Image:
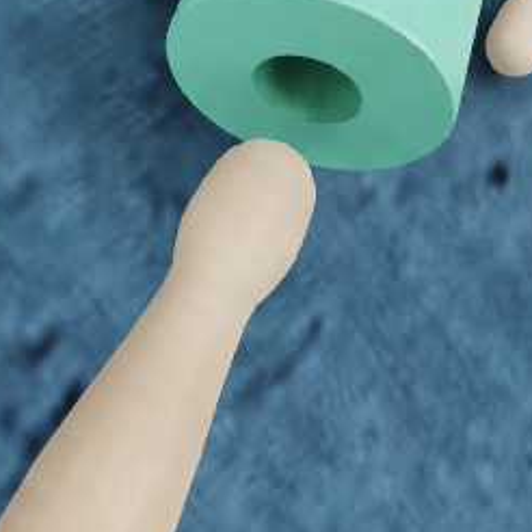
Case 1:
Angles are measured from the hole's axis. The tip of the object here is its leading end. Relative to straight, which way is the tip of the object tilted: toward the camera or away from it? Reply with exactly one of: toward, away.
away
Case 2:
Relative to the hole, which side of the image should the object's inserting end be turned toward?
Left
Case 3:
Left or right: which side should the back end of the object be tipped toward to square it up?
Right
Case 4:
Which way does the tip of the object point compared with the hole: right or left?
Right
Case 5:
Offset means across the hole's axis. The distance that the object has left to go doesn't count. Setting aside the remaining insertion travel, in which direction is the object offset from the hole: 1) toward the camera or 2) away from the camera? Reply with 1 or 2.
1
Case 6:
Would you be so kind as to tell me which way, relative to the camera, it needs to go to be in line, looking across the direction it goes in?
Away from the camera
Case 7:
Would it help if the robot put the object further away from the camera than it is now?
Yes
